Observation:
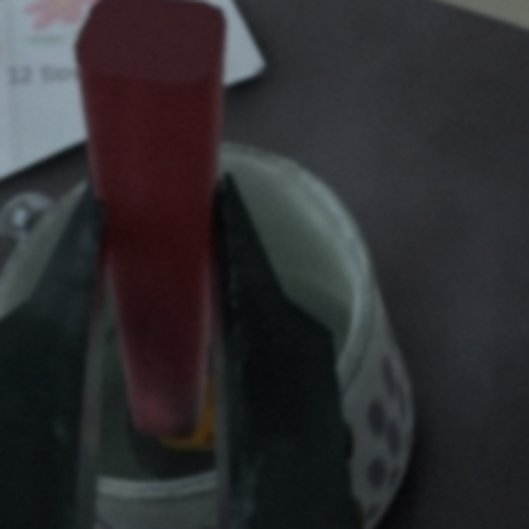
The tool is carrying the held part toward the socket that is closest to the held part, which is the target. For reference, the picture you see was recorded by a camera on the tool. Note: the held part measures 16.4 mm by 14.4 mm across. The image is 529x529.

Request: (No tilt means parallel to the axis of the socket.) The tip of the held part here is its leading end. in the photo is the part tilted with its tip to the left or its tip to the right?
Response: left
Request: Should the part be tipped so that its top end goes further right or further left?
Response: left
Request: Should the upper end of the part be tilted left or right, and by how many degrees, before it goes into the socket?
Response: Left, 16 degrees
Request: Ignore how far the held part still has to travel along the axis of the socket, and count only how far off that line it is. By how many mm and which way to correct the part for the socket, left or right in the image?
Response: 3.4 mm right
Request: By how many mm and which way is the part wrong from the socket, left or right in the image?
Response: 3.4 mm left
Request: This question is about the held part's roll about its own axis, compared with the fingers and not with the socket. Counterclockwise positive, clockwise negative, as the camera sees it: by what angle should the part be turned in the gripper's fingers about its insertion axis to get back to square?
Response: 12°
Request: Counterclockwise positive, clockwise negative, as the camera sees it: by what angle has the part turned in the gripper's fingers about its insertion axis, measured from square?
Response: -12°
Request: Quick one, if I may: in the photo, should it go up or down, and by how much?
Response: Up, 6.7 mm
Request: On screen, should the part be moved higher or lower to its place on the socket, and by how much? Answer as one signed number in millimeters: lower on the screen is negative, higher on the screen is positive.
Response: +6.7 mm
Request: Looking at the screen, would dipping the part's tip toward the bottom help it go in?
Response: Yes
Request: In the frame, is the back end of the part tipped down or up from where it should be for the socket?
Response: down
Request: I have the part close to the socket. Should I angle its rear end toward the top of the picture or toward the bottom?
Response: Top
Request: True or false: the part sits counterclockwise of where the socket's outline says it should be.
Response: False.
